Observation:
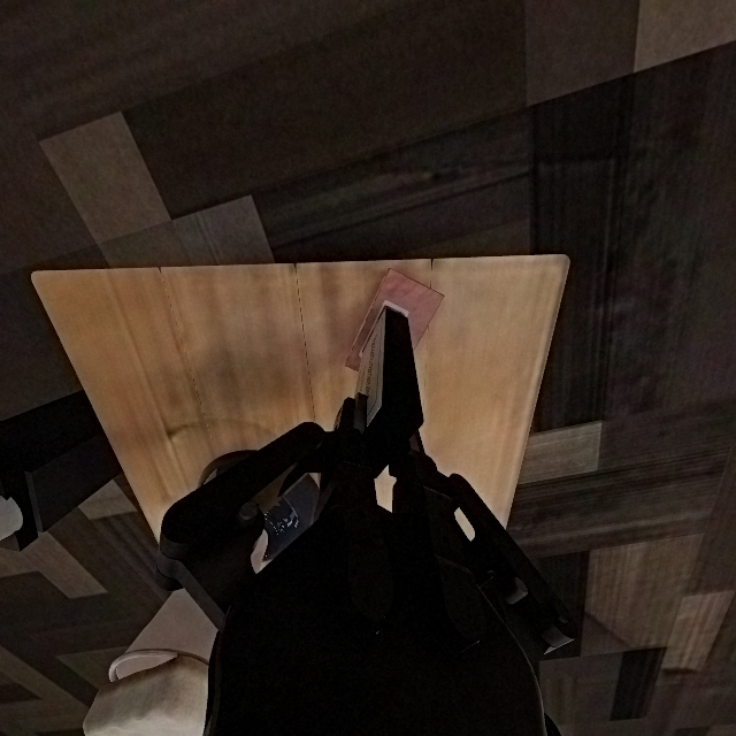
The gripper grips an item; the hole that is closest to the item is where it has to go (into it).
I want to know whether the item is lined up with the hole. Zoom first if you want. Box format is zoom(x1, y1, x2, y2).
zoom(240, 250, 480, 490)
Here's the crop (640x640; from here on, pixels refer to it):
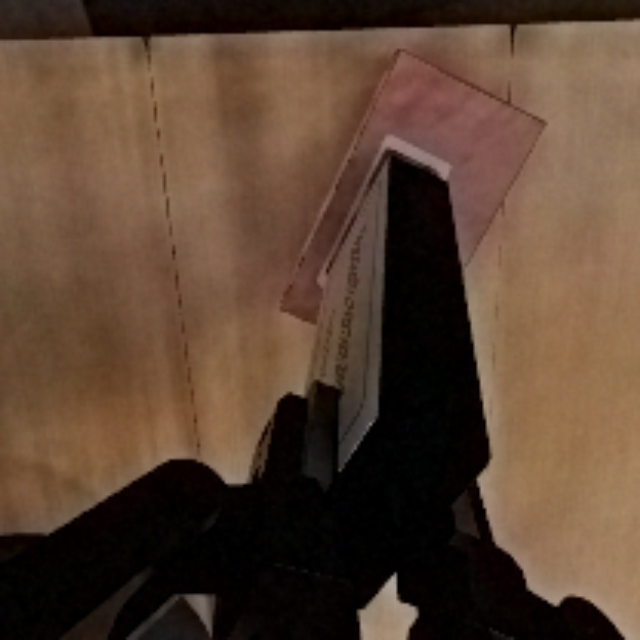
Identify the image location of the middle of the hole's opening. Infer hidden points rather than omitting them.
(381, 226)
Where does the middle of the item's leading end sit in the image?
(384, 231)
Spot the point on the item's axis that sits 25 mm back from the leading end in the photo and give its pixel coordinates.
(382, 263)
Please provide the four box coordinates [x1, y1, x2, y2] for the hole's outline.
[323, 145, 443, 300]
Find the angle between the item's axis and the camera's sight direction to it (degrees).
26.1
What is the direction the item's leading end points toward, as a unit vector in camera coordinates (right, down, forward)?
[0.08, -0.55, 0.83]
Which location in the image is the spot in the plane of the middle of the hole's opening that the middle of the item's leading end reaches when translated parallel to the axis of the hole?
(382, 222)
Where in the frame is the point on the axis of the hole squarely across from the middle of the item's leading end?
(383, 235)
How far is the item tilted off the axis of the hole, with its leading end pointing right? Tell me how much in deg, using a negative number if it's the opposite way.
3.9
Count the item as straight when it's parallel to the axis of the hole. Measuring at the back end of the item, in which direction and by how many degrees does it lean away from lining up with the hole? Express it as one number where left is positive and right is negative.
+3.9°
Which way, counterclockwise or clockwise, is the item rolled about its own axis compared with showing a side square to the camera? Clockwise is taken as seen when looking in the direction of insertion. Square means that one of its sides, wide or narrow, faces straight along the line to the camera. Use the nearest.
clockwise
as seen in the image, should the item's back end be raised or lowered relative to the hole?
it should be raised.
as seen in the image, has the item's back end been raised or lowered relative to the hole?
it's been lowered.
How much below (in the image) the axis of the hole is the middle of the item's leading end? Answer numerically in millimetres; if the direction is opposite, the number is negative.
-1.6
